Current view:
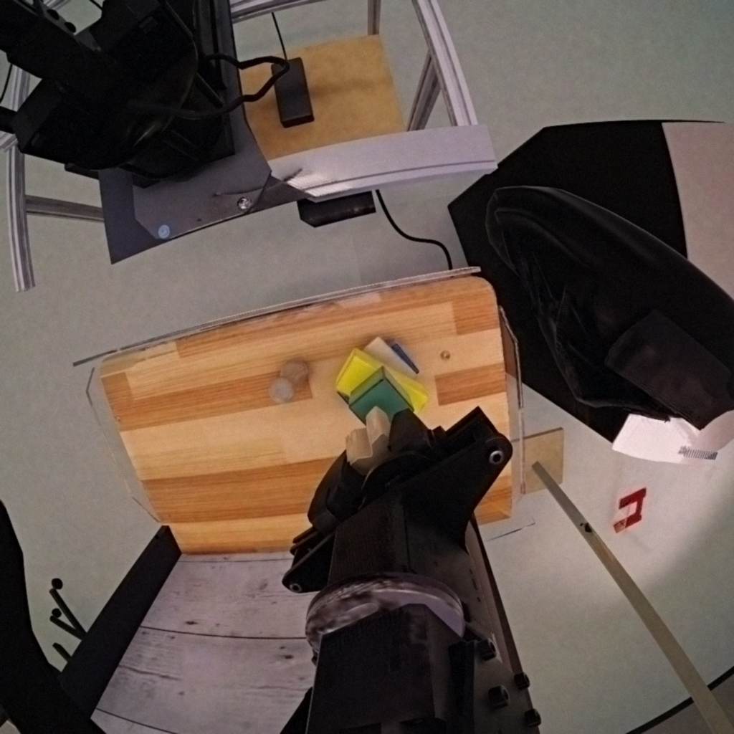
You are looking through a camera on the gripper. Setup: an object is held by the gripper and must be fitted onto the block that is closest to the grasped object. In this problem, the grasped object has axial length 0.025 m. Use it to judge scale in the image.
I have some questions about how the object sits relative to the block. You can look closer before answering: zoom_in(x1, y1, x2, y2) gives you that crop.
zoom_in(300, 350, 450, 500)
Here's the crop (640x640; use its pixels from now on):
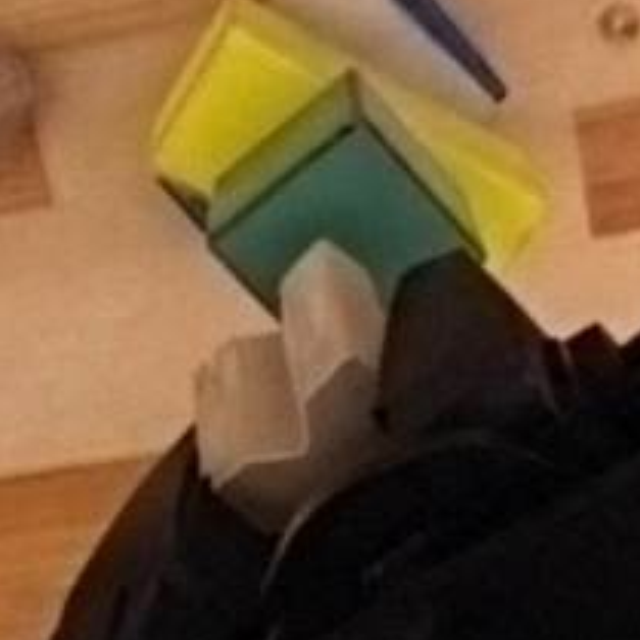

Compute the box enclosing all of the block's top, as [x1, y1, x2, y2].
[200, 113, 492, 385]

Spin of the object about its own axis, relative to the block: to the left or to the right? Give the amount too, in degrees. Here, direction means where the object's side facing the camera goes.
9° left

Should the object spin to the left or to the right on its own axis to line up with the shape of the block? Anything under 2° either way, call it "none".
Right

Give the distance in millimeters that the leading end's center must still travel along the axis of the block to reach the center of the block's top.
36.7 mm

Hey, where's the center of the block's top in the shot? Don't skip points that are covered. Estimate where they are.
(347, 253)

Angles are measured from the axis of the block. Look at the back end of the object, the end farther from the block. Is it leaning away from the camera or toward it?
Away

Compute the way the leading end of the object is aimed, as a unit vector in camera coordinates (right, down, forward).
[-0.10, -0.38, 0.92]

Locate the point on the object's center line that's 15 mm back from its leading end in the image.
(347, 433)

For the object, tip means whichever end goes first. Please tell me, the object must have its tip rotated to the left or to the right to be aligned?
To the right.

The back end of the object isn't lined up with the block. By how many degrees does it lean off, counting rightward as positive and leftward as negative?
+5°

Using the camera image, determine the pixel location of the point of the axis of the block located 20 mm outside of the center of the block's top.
(353, 307)

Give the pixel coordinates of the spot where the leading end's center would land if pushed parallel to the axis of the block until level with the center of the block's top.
(323, 254)

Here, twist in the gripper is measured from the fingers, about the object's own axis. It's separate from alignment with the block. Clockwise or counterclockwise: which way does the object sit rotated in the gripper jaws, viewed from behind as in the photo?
Counterclockwise

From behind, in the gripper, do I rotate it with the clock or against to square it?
with

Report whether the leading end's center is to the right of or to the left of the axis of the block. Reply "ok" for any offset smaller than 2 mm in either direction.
Left

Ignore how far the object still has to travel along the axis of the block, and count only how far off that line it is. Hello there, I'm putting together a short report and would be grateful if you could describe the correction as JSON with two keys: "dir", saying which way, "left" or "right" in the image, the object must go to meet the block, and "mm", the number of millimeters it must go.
{"dir": "right", "mm": 3.5}

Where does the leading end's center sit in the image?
(330, 361)

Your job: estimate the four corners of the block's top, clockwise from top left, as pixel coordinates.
(200, 245), (361, 113), (492, 260), (333, 385)
